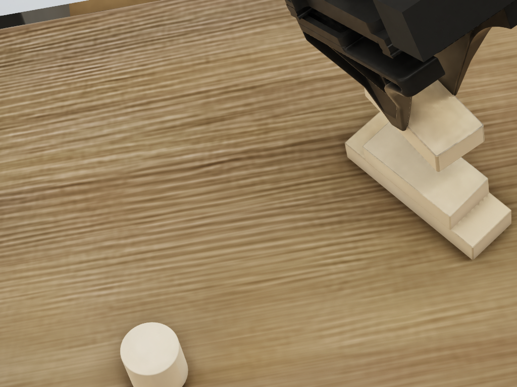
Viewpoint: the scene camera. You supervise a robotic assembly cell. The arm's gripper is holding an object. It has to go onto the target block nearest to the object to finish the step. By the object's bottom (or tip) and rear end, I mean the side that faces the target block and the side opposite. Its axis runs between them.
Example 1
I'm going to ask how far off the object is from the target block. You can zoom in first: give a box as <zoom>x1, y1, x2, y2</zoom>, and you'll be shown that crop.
<zoom>237, 0, 517, 280</zoom>
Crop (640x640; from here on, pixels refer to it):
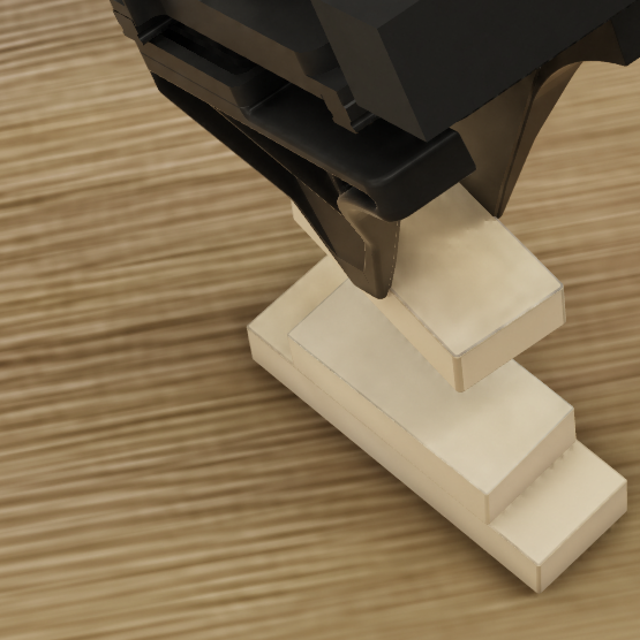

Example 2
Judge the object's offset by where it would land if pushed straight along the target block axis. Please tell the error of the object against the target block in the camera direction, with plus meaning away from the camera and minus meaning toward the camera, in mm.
+11 mm

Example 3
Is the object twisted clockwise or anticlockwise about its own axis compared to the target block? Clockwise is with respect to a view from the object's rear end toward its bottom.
clockwise

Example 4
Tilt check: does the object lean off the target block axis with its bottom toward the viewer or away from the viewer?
toward

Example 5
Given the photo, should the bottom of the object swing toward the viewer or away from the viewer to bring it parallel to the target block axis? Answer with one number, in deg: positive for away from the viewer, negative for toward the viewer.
3.1

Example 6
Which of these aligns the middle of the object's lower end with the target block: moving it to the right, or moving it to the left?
left

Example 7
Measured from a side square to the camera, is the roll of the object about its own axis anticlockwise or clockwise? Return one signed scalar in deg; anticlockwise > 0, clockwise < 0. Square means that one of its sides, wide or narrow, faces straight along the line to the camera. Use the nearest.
33.0

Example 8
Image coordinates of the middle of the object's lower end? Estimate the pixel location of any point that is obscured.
(428,268)

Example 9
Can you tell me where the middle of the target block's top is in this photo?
(430,370)

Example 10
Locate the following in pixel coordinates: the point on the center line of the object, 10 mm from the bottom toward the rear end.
(425,243)

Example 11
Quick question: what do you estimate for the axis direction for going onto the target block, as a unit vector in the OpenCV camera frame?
[0.11, 0.48, 0.87]

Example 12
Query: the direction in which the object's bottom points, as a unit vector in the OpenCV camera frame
[0.12, 0.53, 0.84]

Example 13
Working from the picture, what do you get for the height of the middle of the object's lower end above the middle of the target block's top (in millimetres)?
25 mm

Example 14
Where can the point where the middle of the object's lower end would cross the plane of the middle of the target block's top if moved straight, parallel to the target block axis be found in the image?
(432,326)
